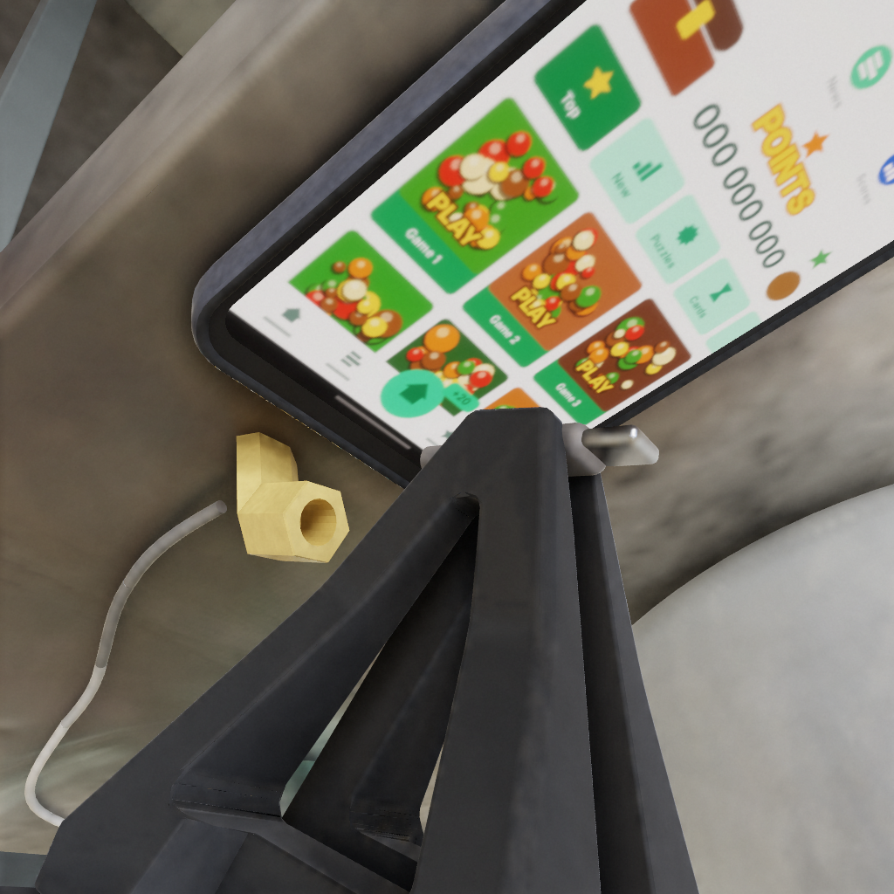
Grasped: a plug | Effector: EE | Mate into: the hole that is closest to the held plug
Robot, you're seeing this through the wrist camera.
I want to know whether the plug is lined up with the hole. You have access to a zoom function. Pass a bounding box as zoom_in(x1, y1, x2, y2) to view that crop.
zoom_in(260, 350, 490, 580)
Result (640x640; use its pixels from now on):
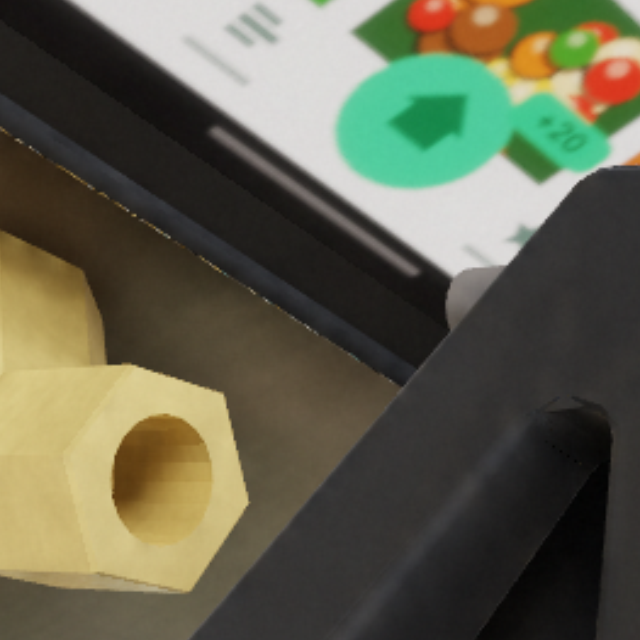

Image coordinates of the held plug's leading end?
[473, 309]

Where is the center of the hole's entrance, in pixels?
[163, 479]

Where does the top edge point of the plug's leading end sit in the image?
[471, 267]

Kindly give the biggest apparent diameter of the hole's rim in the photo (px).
132 px

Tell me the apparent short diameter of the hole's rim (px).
101 px

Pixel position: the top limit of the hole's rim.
[161, 413]

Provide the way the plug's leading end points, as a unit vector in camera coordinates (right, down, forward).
[-0.77, 0.07, 0.63]

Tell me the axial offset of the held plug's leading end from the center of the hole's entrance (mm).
26 mm

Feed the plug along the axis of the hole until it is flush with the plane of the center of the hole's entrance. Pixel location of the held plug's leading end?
[175, 331]

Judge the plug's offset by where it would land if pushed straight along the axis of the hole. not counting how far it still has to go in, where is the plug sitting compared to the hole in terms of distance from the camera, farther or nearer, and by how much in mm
farther, 1 mm

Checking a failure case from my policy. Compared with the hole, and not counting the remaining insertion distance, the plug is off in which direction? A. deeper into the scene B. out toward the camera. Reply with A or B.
A
